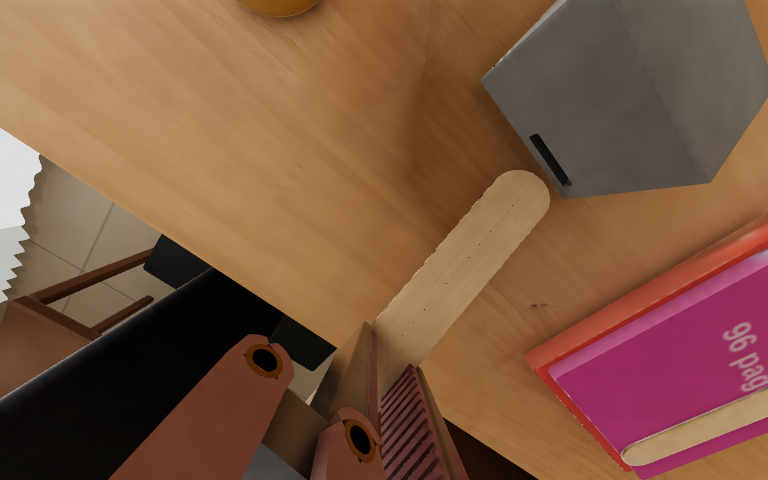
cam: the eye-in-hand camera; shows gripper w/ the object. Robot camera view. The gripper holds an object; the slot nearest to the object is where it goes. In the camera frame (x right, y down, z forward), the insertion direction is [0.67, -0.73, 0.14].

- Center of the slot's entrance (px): (551, 161)
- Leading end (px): (536, 176)
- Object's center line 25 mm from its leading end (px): (501, 218)
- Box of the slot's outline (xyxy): [528, 132, 573, 187]
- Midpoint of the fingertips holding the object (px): (378, 366)
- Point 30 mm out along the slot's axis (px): (509, 212)
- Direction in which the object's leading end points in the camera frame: [0.66, -0.75, 0.04]
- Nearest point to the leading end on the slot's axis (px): (546, 167)
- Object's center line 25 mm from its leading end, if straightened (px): (503, 216)
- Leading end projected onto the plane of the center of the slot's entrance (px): (541, 171)
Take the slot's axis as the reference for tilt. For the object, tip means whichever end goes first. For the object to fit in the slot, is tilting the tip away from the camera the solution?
Yes
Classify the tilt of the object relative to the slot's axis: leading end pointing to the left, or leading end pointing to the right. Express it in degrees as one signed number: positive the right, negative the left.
0.8
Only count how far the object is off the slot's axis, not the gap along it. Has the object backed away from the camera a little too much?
Yes
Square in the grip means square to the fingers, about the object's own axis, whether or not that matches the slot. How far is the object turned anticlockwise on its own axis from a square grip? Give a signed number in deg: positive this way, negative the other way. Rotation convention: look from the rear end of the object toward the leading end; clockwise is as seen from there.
10.3
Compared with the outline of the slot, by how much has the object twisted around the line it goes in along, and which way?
Anticlockwise, 22.2°.
